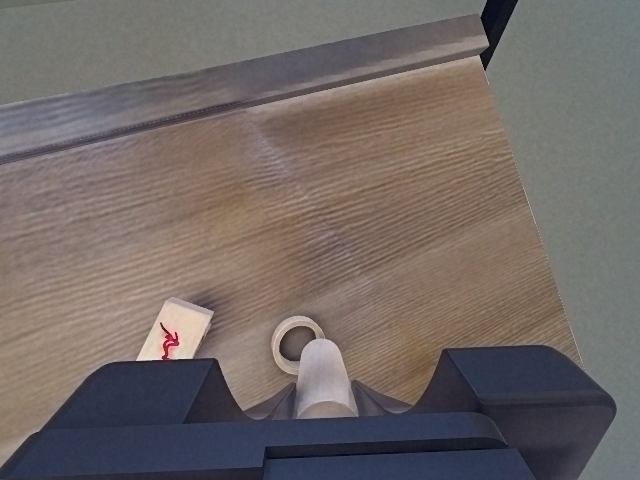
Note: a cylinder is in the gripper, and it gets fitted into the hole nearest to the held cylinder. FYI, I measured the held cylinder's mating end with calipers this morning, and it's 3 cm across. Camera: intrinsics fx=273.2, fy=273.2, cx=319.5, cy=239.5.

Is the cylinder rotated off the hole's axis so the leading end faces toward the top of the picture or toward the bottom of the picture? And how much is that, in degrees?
2 deg down

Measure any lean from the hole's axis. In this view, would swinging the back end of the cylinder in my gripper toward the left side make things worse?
Yes

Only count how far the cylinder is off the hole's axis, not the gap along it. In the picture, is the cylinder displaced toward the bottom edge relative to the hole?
Yes

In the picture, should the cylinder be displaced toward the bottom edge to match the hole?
No

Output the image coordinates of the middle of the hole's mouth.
(300, 347)

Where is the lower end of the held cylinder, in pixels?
(321, 359)

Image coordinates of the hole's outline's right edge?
(321, 345)

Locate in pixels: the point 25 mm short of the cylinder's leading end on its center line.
(322, 373)

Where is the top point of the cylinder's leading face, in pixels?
(321, 338)

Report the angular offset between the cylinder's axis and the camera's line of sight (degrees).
19

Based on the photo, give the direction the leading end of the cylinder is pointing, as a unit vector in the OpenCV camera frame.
[-0.02, 0.08, 1.00]

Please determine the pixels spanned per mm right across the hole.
1.3

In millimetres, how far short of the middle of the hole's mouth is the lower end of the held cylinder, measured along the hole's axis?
16 mm

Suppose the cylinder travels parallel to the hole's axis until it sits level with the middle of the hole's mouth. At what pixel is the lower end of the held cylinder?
(315, 351)

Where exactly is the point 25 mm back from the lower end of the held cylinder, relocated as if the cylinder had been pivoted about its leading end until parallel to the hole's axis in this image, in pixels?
(331, 374)
